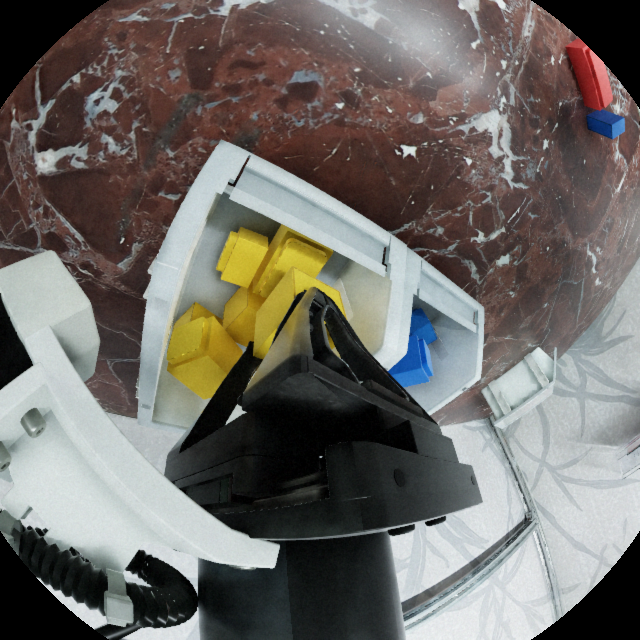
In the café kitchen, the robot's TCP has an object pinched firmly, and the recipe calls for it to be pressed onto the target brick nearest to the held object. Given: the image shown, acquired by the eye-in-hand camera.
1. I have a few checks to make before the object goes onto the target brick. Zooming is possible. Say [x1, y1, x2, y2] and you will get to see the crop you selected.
[210, 220, 360, 370]
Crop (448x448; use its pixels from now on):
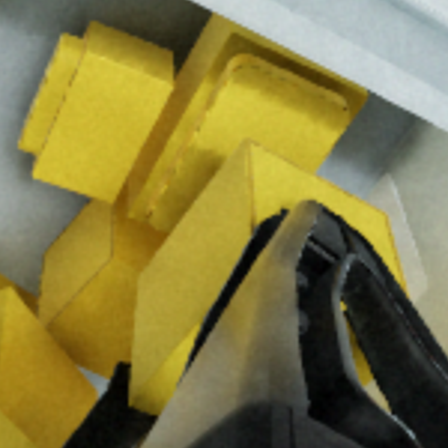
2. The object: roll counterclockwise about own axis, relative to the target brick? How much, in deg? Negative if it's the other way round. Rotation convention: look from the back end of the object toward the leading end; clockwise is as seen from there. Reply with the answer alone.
-5
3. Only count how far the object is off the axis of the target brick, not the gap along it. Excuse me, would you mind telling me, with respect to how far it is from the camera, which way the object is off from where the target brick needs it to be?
Too far from the camera
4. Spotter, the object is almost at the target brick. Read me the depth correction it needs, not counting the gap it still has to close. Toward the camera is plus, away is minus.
+6 mm
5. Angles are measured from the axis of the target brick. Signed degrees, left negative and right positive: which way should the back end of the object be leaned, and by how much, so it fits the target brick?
+4°
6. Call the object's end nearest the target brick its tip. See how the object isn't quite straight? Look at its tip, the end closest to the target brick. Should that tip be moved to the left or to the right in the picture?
Left
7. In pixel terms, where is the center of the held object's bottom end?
[259, 245]
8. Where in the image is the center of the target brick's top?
[246, 170]
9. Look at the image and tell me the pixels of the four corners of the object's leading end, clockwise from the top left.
[244, 134], [387, 213], [272, 334], [137, 277]
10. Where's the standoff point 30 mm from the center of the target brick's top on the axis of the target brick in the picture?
[264, 268]
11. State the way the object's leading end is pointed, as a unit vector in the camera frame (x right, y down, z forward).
[-0.11, -0.70, 0.71]
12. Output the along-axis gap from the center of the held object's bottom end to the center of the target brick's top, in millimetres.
17
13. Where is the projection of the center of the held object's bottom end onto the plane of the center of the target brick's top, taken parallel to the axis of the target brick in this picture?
[249, 192]
